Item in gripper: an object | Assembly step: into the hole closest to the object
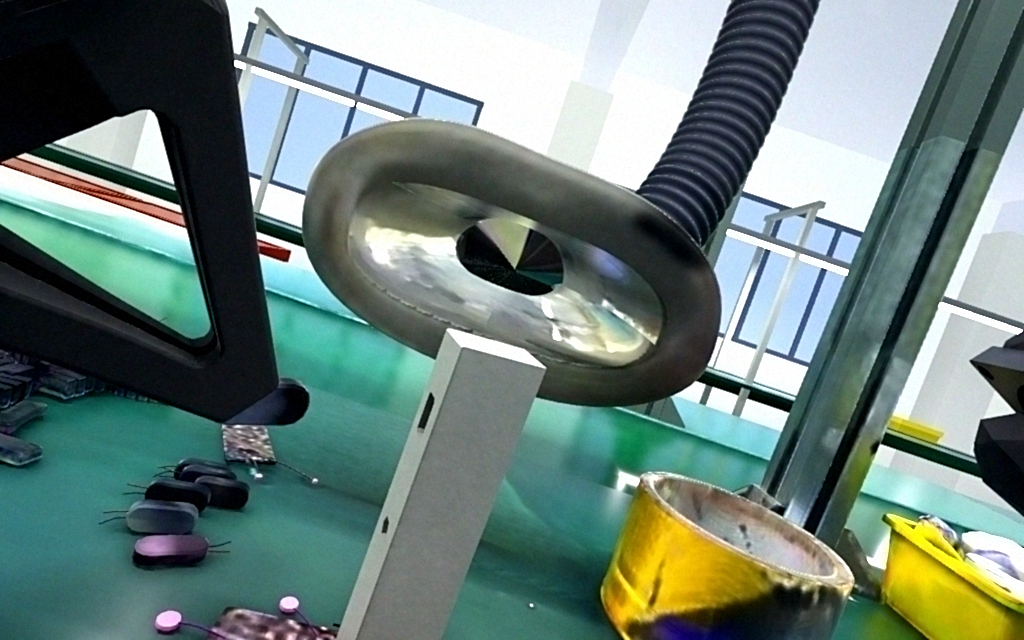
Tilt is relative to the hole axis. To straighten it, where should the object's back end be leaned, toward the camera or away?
It should be leaned away from the camera.
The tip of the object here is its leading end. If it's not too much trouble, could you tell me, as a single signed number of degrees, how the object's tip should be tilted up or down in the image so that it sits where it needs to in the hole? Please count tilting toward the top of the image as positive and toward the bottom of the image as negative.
-8.3°
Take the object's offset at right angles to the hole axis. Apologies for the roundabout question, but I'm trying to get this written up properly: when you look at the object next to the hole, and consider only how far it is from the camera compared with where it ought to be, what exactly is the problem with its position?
It's too far from the camera
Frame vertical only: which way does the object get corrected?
Toward the top
